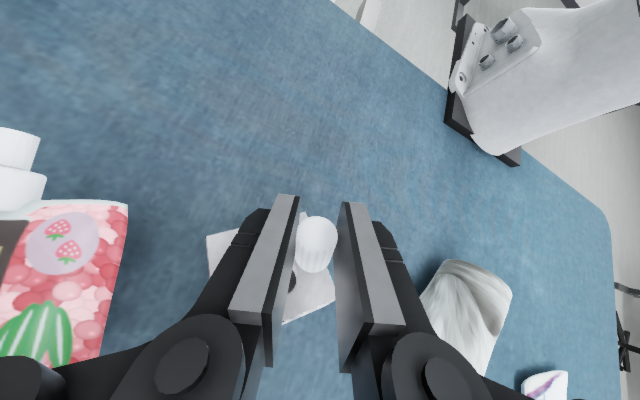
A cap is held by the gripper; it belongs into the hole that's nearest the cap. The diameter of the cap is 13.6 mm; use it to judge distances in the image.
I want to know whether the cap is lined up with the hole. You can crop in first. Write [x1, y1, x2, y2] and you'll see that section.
[240, 190, 380, 330]
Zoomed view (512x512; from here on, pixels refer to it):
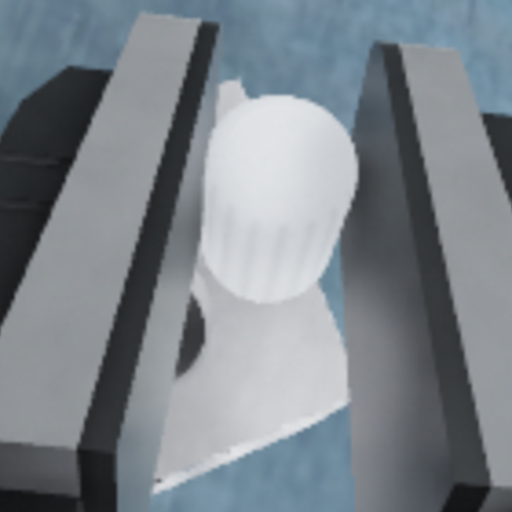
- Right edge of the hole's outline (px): (211, 318)
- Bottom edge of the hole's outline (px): (130, 395)

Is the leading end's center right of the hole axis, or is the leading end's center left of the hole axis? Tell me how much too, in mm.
12.9 mm right

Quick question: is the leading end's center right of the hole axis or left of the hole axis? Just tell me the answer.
Right

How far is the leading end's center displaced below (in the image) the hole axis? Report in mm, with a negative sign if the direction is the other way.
-2.3

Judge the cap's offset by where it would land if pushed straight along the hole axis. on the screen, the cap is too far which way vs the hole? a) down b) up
b
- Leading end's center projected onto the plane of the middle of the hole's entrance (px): (239, 301)
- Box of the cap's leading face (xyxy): [201, 186, 328, 307]

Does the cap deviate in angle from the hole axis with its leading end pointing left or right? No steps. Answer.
Right

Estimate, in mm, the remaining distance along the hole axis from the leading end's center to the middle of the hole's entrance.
Can't tell exactly from nearly end-on: probably 18 to 30 mm. A side view would settle it.
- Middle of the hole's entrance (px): (139, 315)
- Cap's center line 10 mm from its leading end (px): (274, 197)
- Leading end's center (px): (265, 242)

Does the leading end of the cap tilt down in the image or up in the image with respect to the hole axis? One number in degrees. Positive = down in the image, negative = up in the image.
6
